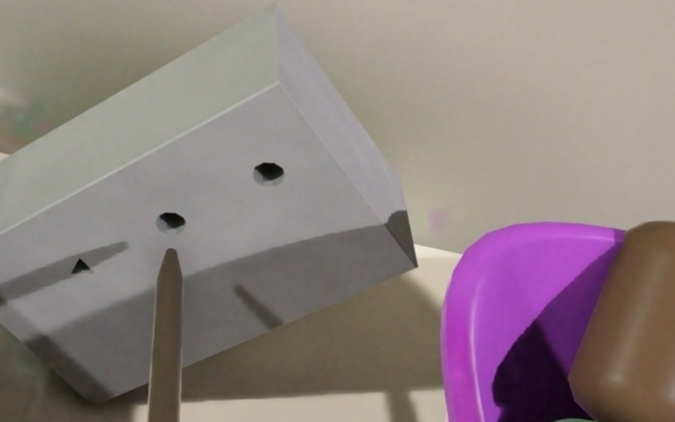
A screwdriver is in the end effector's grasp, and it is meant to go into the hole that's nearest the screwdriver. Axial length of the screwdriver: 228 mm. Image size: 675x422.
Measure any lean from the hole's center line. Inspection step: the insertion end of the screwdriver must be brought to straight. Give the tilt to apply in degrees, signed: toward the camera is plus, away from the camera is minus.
4°
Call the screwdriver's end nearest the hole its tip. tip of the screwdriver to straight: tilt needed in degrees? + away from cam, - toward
-4°
